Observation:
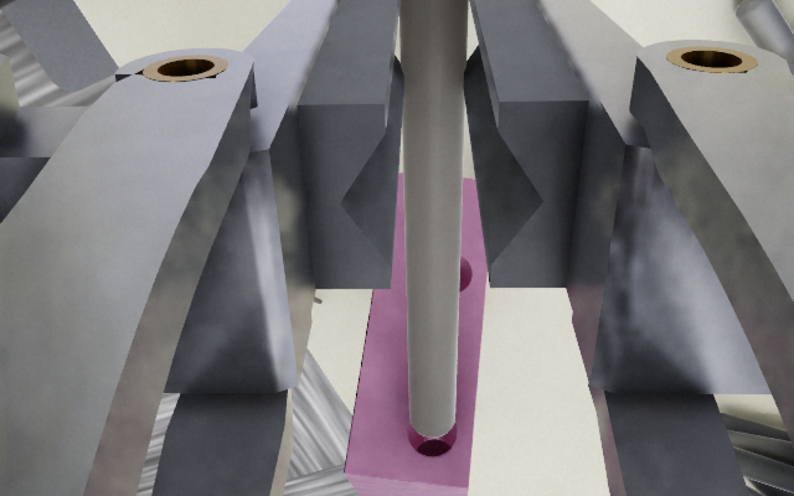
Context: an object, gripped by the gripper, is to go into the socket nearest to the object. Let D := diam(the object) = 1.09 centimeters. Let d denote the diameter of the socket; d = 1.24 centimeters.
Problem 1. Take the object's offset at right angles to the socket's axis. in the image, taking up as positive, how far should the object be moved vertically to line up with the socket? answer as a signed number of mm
-0.6 mm

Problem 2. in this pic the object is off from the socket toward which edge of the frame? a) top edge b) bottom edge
a

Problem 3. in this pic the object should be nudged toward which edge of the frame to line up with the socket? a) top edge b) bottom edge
b

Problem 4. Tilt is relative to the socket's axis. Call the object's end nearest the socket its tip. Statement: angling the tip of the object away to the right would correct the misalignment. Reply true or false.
true

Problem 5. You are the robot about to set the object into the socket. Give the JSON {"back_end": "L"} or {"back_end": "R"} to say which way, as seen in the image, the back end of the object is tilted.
{"back_end": "R"}

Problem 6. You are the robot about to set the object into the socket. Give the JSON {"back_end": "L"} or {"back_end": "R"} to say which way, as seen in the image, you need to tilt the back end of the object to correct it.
{"back_end": "L"}

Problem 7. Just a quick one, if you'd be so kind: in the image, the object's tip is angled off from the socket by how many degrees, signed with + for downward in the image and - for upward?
+26°

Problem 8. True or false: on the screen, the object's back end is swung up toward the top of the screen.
True

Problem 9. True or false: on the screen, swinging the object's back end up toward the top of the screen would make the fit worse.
True
